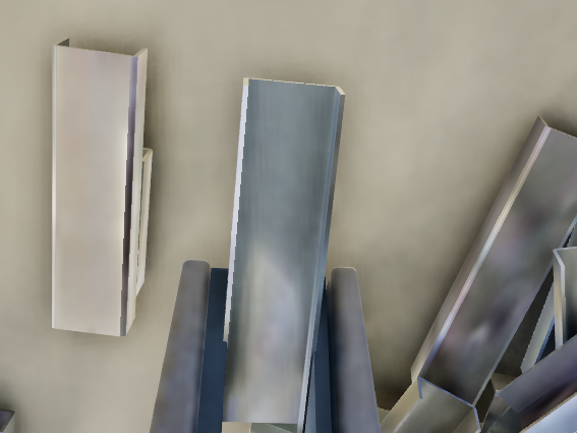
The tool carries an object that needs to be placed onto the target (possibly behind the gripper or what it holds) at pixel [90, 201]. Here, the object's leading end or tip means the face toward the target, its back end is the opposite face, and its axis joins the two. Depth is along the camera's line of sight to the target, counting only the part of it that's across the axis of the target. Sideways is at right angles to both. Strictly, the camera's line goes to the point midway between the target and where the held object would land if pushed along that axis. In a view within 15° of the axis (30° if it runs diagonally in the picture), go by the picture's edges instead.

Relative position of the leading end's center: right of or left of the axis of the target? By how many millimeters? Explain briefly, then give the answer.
Leading end at x=274, y=261, target at x=90, y=201
Gap along the axis ≈ 16.2 mm
Pushed straight on, it lands at x=284, y=213
Its miss has a component of 178.7 px right
Scale that way ≈ 6.4 px/mm
Offset = 178.7 / 6.4 = 27.9 mm
=> 27.9 mm right

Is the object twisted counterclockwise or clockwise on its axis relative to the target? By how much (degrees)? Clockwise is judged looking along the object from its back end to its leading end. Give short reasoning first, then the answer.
Across its leading end, its midline runs from x=229, y=258 to x=319, y=263
Matched to the target, that would run from x=229, y=258 to x=319, y=264
So it's rolled about 1° counterclockwise
=> 1° counterclockwise

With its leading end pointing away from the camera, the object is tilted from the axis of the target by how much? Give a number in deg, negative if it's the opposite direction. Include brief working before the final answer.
Leading end at x=274, y=261
10 mm back along its center line: x=277, y=291
If it were straight, that would be at x=267, y=298
The difference has a component of 10.2 px towards the camera
At about 6.98 px/mm, that's 10.2 / 6.98 = 1.5 mm
Its back end leans asin(1.5 / 10) = 9° that way, so its leading end points away from the camera
=> +9

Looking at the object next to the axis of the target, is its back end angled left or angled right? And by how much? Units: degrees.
4° right

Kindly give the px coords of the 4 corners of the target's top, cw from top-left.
x=48, y=43, x=138, y=56, x=126, y=338, x=49, y=328

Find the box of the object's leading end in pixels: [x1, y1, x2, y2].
[216, 77, 339, 421]

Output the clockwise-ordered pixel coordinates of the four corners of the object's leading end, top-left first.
x=243, y=77, x=339, y=86, x=302, y=421, x=216, y=419

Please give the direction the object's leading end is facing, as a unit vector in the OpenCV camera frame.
[-0.14, -0.27, 0.95]

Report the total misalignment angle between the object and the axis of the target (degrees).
10
